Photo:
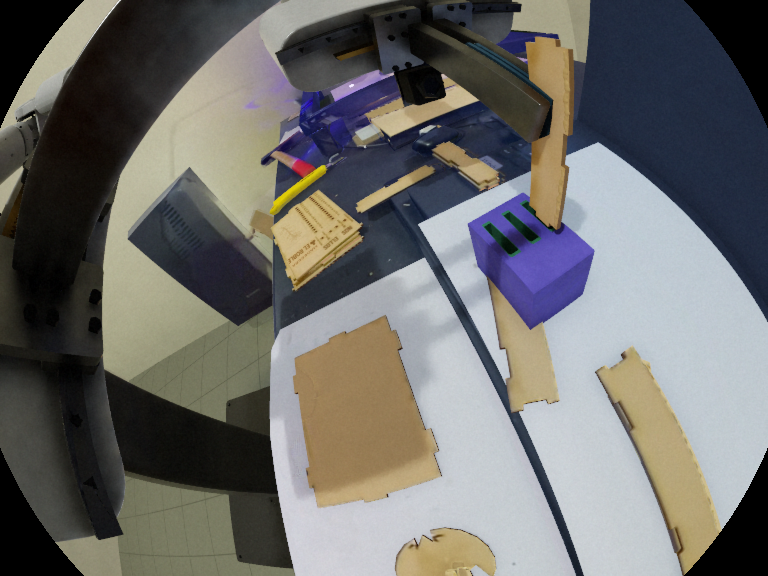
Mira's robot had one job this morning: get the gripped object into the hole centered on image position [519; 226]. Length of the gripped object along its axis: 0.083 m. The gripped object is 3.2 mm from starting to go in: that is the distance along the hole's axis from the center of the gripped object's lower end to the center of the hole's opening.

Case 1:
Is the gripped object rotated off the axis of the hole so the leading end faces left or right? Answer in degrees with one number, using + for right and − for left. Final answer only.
-6
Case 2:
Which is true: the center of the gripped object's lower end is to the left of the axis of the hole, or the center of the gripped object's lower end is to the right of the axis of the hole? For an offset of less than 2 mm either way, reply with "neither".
right
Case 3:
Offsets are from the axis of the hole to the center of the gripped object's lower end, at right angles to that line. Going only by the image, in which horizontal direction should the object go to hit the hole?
Leftward
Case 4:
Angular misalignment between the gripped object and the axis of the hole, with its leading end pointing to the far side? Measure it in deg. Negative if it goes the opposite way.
-4
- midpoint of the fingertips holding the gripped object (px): (549, 119)
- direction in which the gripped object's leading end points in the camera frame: [0.28, 0.60, 0.75]
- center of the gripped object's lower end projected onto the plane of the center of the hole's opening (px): (543, 225)
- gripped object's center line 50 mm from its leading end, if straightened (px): (539, 125)
